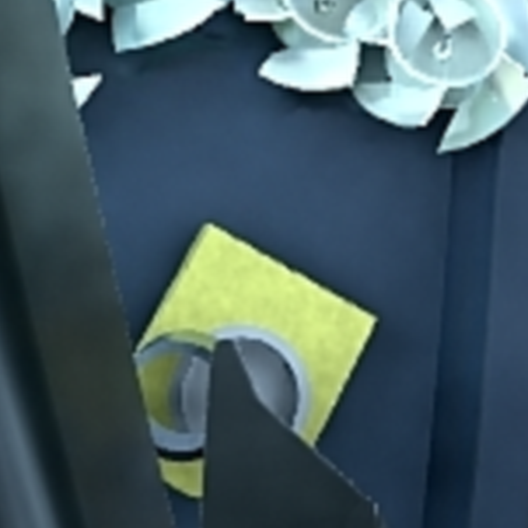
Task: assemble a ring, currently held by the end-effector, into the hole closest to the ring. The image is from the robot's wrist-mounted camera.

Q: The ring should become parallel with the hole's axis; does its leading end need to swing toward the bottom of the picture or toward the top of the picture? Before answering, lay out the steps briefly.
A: Leading end at (187, 387)
10 mm back along its center line: (179, 400)
If it were straight, that would be at (195, 390)
The difference has a component of 10.3 px toward the bottom of the picture
At about 5.31 px/mm, that's 10.3 / 5.31 = 1.9 mm
Its back end leans asin(1.9 / 10) = 11° that way, so its leading end points toward the top of the picture
=> down
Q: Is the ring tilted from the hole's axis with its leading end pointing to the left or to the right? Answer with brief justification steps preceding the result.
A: Leading end at (187, 387)
10 mm back along its center line: (179, 400)
If it were straight, that would be at (195, 390)
The difference has a component of 15.8 px to the left
At about 5.25 px/mm, that's 15.8 / 5.25 = 3.0 mm
Its back end leans asin(3.0 / 10) = 17° that way, so its leading end points to the right
=> right
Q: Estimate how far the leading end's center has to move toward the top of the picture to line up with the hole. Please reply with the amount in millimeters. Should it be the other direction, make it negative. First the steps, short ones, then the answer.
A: Leading end at (187, 387), hole at (241, 397)
Gap along the axis ≈ 8.5 mm
Pushed straight in, it lands at (180, 385)
Its miss has a component of 12.4 px toward the top of the picture
Scale that way ≈ 4.8 px/mm
Offset = 12.4 / 4.8 = 2.6 mm
=> -2.6
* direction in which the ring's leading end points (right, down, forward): [0.11, -0.20, 0.97]
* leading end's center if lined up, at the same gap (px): (250, 400)
